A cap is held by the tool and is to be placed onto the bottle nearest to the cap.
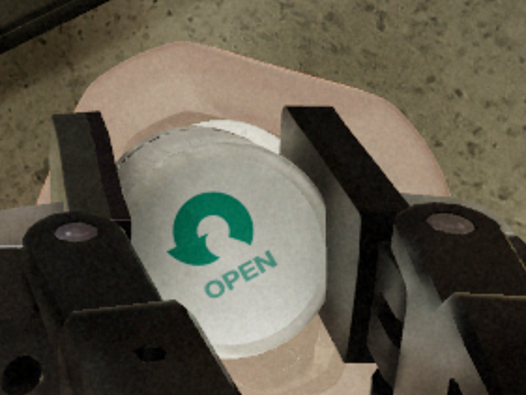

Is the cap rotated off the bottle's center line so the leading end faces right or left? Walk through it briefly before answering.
Leading end at [193, 227]
20 mm back along its center line: [220, 254]
If it were straight, that would be at [188, 213]
The difference has a component of 29.7 px right
At about 7.53 px/mm, that's 29.7 / 7.53 = 3.9 mm
Its upper end leans asin(3.9 / 20) = 11° that way, so its leading end points left
Final answer: left
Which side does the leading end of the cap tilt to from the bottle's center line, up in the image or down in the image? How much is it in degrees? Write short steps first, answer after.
Leading end at [193, 227]
20 mm back along its center line: [220, 254]
If it were straight, that would be at [188, 213]
The difference has a component of 40.2 px down in the image
At about 7.36 px/mm, that's 40.2 / 7.36 = 5.5 mm
Its upper end leans asin(5.5 / 20) = 16° that way, so its leading end points up in the image
Final answer: up, 16°
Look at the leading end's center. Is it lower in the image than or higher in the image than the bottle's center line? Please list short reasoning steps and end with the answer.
Leading end at [193, 227], bottle at [218, 199]
Gap along the axis ≈ 9.0 mm
Pushed straight on, it lands at [195, 232]
Its miss has a component of 32.7 px down in the image
Scale that way ≈ 6.15 px/mm
Offset = 32.7 / 6.15 = 5.3 mm
Final answer: lower
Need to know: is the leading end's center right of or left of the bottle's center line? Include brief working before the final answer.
Leading end at [193, 227], bottle at [218, 199]
Gap along the axis ≈ 9.0 mm
Pushed straight on, it lands at [195, 232]
Its miss has a component of 24.2 px left
Scale that way ≈ 6.32 px/mm
Offset = 24.2 / 6.32 = 3.8 mm
Final answer: left
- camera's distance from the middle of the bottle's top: 17.9 cm
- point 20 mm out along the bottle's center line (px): [216, 183]
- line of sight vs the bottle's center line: 7°
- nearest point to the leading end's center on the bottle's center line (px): [217, 192]
